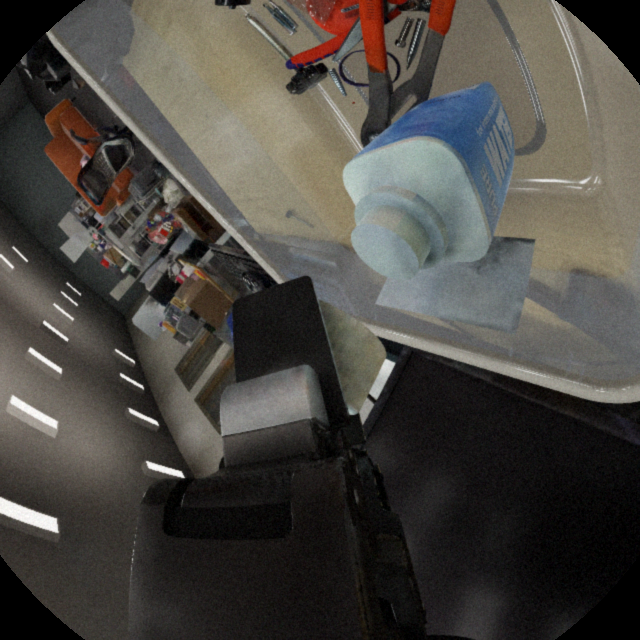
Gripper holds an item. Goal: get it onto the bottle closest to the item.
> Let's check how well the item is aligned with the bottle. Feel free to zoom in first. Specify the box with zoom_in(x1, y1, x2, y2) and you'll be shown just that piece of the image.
zoom_in(210, 170, 450, 410)
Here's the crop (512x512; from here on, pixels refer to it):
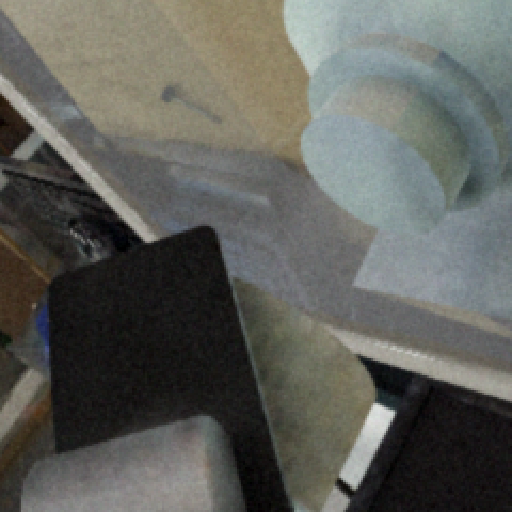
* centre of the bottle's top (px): [370, 179]
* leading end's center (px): [252, 342]
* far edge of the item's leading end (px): [233, 371]
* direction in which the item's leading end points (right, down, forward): [0.47, -0.82, 0.33]
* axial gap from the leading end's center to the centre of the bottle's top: 34.7 mm
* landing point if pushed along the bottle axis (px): [365, 181]

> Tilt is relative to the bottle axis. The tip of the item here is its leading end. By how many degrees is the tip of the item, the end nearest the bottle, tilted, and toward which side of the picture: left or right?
6.4° to the left

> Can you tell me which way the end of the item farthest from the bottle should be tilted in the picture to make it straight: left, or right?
Left

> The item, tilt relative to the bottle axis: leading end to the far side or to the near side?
far side

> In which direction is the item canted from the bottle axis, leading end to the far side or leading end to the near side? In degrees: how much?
far side, 4.4°
